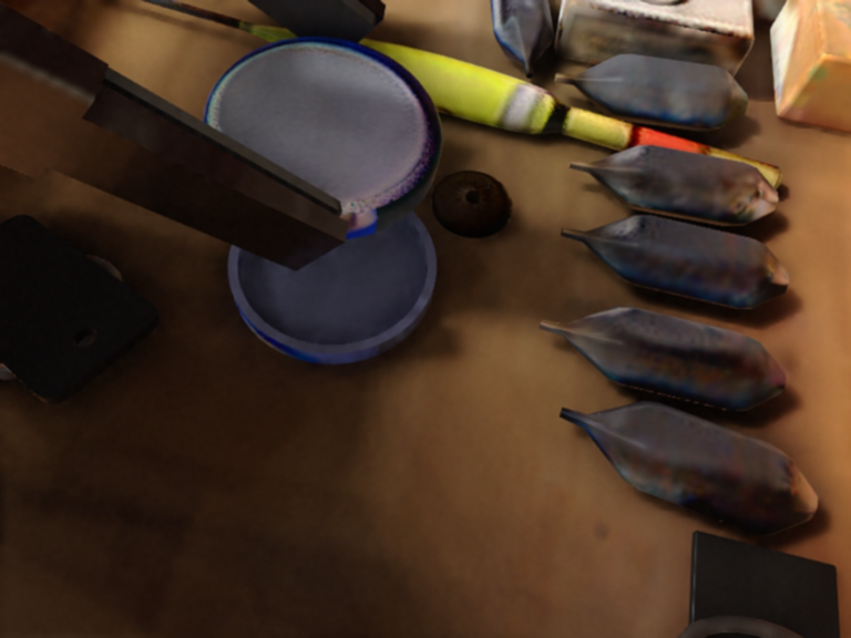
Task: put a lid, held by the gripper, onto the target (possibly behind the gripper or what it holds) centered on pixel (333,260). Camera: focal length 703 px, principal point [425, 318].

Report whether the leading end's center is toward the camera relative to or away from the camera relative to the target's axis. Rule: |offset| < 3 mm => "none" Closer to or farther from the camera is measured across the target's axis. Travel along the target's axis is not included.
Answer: away
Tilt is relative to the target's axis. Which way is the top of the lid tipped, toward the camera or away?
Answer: toward
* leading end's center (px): [325, 142]
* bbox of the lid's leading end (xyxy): [206, 57, 438, 239]
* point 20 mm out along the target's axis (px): [330, 202]
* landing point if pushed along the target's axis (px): [329, 203]
